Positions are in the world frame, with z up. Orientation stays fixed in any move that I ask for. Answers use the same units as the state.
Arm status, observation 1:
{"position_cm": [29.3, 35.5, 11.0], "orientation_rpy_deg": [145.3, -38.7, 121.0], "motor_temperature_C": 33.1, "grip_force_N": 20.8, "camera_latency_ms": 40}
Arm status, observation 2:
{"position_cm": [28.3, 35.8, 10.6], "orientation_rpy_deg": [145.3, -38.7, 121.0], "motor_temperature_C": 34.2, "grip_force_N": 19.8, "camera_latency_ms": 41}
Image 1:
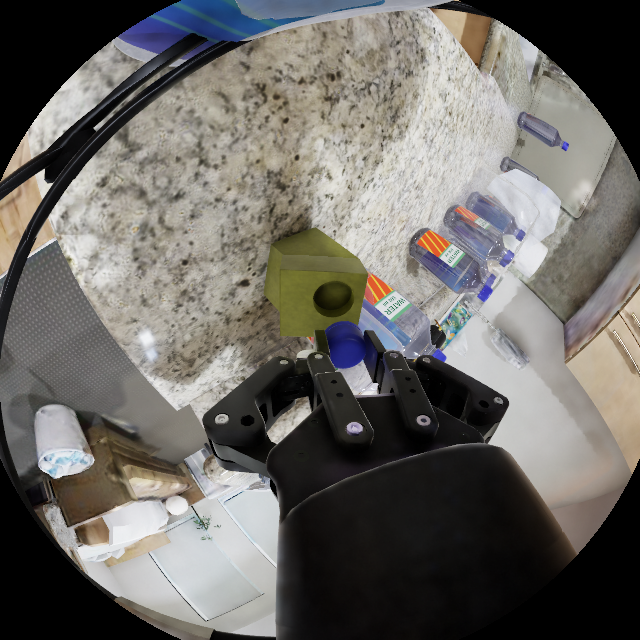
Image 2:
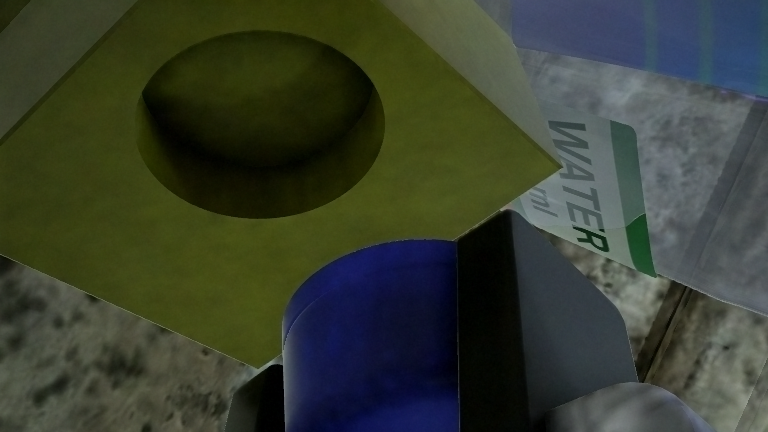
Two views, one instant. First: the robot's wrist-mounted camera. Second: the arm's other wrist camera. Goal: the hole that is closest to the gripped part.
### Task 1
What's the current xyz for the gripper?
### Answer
[28.3, 35.8, 10.6]
